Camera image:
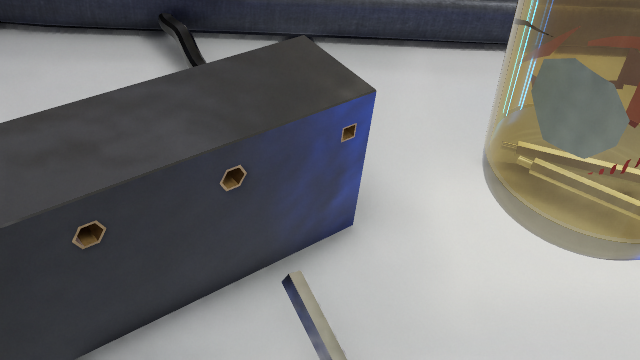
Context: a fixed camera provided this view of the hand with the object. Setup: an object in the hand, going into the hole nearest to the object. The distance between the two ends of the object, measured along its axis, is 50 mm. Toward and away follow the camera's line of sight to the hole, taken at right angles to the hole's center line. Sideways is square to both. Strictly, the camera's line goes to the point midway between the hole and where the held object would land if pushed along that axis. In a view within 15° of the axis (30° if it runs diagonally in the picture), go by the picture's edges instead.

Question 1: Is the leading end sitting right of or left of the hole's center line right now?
left
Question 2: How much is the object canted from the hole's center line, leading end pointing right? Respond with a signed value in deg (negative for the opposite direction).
13
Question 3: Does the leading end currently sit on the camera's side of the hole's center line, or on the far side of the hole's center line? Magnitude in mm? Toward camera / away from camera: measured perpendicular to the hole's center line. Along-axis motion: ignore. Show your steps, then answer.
Leading end at (292, 277), hole at (233, 178)
Gap along the axis ≈ 30.7 mm
Pushed straight in, it lands at (217, 194)
Its miss has a component of 1.5 px away from the camera
Scale that way ≈ 2.69 px/mm
Offset = 1.5 / 2.69 = 0.6 mm
=> 0.6 mm to the far side
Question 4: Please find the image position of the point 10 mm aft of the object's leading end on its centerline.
(312, 316)
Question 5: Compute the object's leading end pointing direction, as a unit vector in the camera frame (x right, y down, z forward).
[-0.43, -0.72, 0.55]
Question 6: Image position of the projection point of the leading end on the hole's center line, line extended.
(310, 259)
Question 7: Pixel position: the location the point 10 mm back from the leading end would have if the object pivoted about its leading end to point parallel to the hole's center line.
(321, 309)
